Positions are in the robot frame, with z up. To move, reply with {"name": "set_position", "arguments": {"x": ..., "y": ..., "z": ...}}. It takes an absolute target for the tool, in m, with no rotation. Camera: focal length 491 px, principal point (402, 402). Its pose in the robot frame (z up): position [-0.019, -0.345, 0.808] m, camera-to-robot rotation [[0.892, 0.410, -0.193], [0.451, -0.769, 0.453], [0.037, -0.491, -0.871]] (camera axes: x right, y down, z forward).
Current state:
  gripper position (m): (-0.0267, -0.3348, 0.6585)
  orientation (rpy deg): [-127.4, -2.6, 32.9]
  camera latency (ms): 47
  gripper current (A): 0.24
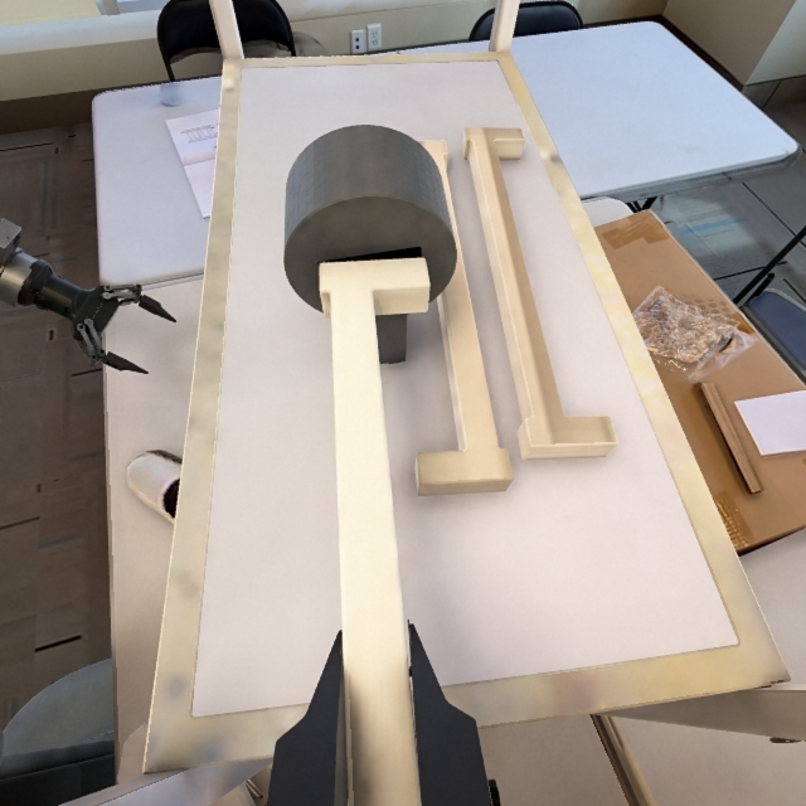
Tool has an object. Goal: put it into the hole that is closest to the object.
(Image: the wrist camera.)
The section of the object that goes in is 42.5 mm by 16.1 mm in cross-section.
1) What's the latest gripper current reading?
0.24 A
